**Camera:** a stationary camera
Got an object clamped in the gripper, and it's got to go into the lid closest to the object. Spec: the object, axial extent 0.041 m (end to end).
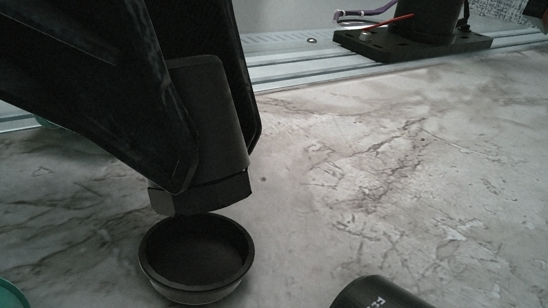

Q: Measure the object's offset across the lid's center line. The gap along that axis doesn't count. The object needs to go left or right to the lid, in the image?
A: Left
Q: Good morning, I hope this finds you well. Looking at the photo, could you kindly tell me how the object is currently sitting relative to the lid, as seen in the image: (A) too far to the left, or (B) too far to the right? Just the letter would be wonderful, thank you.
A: B
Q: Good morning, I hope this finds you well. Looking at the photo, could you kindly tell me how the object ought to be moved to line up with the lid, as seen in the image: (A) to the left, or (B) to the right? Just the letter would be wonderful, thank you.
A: A
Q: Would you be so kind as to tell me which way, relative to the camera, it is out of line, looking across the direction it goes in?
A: Away from the camera
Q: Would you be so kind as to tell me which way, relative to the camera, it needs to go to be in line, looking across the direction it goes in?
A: Toward the camera
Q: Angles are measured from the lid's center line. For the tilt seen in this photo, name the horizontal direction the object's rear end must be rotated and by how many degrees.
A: Right, 15°
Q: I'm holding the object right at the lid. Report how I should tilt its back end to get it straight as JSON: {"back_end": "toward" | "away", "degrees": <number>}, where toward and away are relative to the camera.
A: {"back_end": "toward", "degrees": 22}
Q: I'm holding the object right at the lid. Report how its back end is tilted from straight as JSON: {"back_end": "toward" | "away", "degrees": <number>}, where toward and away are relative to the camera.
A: {"back_end": "away", "degrees": 22}
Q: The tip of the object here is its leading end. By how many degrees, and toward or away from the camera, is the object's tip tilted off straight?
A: 22 degrees, toward the camera.
